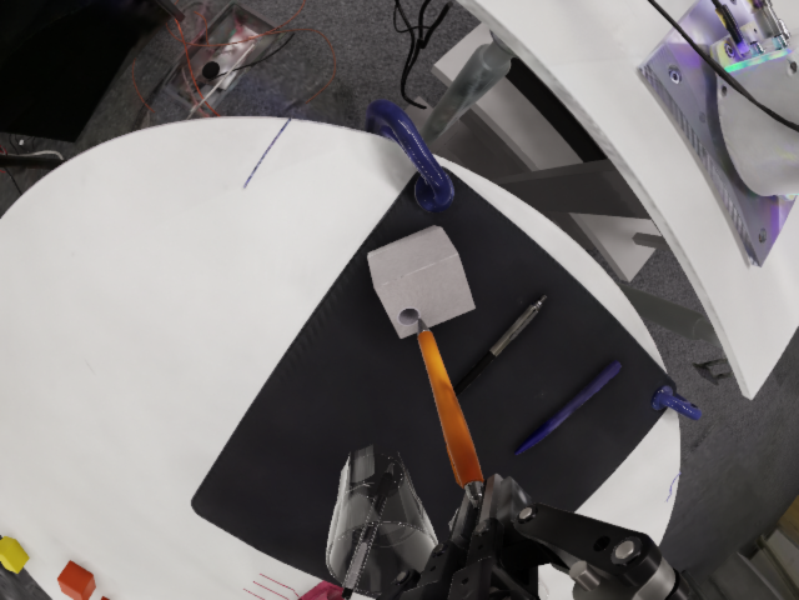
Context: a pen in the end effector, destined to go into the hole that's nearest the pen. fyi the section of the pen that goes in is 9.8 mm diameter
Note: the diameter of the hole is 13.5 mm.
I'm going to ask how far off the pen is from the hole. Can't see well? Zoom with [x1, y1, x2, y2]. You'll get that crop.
[360, 260, 490, 390]
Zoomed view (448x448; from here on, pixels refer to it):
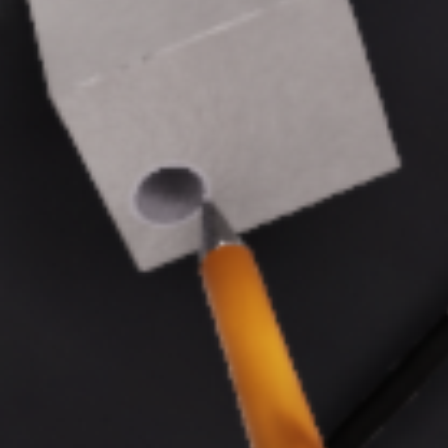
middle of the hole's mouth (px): (169, 195)
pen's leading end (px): (206, 204)
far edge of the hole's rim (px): (178, 221)
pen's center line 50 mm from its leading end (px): (267, 392)
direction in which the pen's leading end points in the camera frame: [-0.16, -0.57, 0.81]
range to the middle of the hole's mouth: 25.1 cm
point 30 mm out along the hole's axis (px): (204, 302)
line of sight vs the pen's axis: 40 deg
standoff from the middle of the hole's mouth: 0.9 mm
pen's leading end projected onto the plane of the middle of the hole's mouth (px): (205, 201)

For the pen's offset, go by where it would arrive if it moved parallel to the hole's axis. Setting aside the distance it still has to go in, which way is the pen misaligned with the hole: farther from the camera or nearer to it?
Farther

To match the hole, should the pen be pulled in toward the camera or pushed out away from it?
Pulled in

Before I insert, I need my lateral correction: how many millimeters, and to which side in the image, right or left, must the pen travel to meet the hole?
6.1 mm, left

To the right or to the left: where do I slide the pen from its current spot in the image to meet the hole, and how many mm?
To the left, 6.1 mm
